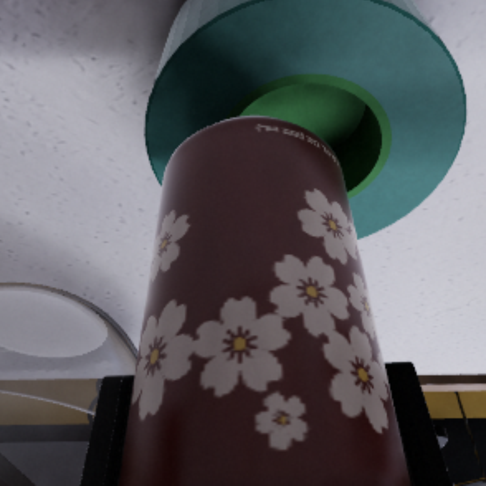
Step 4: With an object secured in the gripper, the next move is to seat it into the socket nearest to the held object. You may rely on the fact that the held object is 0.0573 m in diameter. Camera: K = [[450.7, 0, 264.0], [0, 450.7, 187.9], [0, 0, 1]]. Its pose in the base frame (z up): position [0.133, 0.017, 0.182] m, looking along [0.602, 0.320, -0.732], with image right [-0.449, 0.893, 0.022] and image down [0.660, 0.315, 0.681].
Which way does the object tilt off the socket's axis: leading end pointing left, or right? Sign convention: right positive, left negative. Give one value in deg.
-1
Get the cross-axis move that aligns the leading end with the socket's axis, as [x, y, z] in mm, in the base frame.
[-1.7, 20.8, 0.0]
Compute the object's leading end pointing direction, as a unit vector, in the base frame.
[-0.07, -0.06, -1.00]
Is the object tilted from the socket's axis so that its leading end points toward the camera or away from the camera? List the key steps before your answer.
Leading end at (252, 168)
50 mm back along its center line: (258, 305)
If it were straight, that would be at (253, 295)
The difference has a component of 10.5 px away from the camera
At about 2.19 px/mm, that's 10.5 / 2.19 = 4.8 mm
Its tail end leans asin(4.8 / 50) = 6° that way, so its leading end points toward the camera
So: Toward
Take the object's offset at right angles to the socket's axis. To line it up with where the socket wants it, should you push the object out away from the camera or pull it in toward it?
Push out
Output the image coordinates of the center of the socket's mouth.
(304, 151)
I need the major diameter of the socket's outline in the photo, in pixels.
155 px
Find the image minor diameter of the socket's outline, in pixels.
121 px
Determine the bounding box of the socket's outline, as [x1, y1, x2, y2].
[228, 83, 381, 205]
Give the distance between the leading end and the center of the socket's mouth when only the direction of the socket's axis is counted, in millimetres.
18.6 mm
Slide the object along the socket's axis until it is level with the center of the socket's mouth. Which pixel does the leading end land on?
(252, 135)
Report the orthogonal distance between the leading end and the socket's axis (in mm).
20.9 mm
